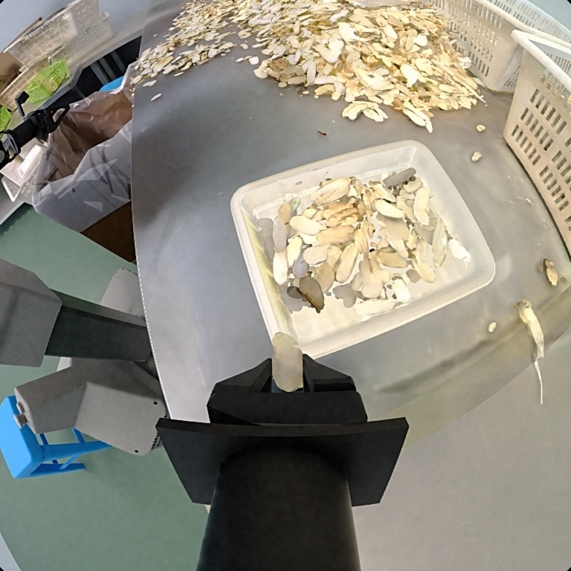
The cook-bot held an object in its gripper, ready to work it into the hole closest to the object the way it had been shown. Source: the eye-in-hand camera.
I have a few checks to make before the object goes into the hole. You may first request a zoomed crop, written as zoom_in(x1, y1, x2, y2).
zoom_in(230, 310, 350, 430)
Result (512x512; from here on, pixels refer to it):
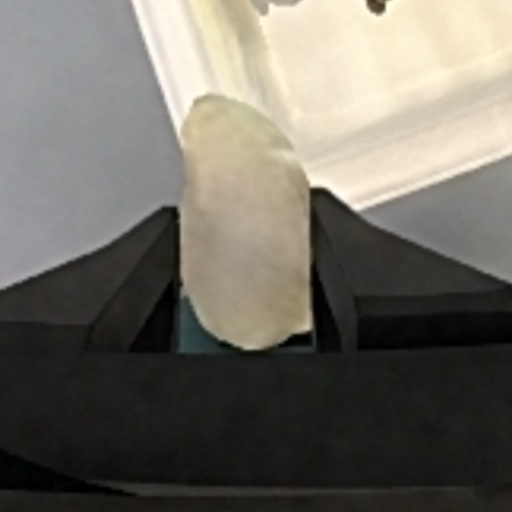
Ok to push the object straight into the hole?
Not yet. Tilt the object's rear end 9° closer to the camera, pivoting on its leading end. Shift the object 0.005 m right and 0.002 m farther from the camera. Then guide it straight in.
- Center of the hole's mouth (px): [292, 339]
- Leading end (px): [263, 348]
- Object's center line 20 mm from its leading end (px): [247, 247]
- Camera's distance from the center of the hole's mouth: 21.7 cm
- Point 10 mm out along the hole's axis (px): [284, 294]
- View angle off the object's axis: 64°
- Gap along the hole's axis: 0.001 m
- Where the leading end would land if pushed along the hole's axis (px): [263, 352]
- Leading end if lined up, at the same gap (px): [291, 335]
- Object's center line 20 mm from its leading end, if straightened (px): [245, 255]
